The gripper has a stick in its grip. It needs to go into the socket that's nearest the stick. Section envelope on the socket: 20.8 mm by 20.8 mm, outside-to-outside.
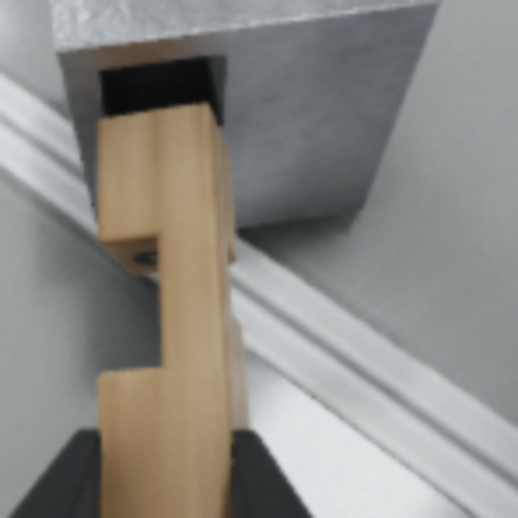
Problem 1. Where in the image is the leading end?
(165, 133)
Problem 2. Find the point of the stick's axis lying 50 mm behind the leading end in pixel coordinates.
(178, 445)
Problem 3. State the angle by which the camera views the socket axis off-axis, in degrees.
54°
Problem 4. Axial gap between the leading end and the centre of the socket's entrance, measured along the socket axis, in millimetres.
2.9 mm
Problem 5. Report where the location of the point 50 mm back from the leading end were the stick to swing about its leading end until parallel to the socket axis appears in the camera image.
(218, 434)
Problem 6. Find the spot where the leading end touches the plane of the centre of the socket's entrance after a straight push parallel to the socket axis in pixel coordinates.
(163, 119)
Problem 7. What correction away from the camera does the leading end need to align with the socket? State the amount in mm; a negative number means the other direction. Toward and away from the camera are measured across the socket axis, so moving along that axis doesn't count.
-5.2
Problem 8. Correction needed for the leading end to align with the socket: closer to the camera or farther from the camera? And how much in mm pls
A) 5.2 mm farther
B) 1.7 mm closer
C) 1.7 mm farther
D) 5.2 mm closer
D
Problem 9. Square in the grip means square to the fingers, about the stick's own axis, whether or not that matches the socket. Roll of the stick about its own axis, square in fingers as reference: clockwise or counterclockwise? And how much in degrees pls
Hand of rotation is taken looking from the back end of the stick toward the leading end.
Counterclockwise, 13°
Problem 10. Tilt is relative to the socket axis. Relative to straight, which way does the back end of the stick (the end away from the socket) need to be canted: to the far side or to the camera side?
Camera side
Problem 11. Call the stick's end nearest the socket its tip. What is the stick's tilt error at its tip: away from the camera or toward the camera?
The tip is off by 6° toward the camera.
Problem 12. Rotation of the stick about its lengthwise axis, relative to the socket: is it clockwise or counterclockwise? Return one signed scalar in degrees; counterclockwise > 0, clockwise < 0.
+13
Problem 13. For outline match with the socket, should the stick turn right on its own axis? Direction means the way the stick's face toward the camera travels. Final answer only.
Yes
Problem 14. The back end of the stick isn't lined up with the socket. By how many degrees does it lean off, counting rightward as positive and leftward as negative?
-7°
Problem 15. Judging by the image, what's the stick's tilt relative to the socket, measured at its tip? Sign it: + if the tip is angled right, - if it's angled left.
7°
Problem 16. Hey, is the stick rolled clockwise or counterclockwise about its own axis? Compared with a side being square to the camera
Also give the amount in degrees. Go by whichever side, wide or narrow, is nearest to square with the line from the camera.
Counterclockwise, 13°
